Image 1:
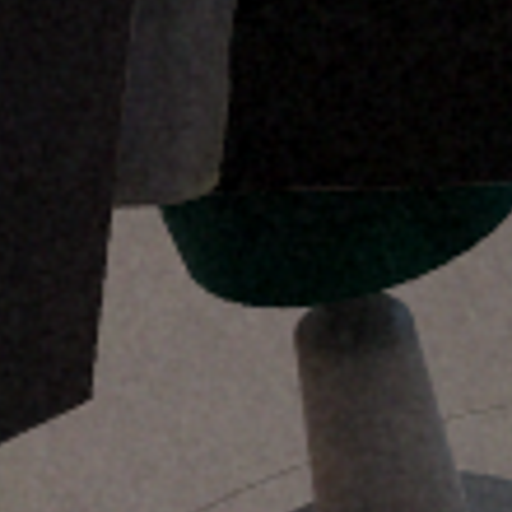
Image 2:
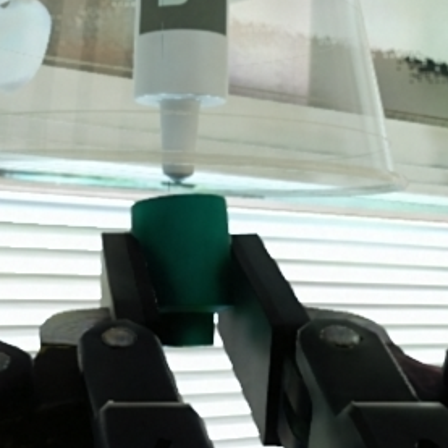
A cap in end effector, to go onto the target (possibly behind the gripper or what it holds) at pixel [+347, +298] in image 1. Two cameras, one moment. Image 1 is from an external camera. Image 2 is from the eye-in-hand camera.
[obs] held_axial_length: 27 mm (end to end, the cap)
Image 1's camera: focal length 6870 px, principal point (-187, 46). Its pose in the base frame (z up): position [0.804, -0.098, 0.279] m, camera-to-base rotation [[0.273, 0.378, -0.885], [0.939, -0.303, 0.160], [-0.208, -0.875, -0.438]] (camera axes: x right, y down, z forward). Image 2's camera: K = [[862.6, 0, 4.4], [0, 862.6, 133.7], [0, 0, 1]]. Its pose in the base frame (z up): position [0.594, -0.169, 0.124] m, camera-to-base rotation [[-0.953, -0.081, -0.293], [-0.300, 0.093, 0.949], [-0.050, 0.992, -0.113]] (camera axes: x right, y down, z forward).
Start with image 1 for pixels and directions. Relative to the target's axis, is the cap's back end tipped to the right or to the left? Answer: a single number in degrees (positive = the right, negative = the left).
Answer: -9
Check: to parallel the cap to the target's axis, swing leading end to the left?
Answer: yes
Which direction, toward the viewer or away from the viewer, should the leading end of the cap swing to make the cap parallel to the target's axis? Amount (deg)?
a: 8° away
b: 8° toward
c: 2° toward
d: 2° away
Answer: c
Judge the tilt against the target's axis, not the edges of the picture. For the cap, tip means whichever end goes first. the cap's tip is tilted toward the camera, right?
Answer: no
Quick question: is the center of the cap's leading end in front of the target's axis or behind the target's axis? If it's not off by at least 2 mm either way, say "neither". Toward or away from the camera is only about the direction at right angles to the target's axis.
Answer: neither
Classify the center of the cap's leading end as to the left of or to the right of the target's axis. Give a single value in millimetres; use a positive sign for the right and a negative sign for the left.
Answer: 1.4
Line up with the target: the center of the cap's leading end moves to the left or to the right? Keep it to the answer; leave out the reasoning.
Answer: left
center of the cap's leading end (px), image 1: (359, 217)
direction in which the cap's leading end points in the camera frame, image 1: [0.36, 0.81, 0.46]
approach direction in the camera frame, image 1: [0.21, 0.87, 0.44]
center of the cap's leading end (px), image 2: (177, 200)
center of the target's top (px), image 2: (177, 181)
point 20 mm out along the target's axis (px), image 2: (174, 287)
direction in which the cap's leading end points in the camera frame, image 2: [0.00, -0.96, 0.27]
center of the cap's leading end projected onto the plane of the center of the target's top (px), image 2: (178, 182)
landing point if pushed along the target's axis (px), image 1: (372, 280)
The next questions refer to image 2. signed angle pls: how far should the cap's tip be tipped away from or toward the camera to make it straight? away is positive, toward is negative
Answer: -8°
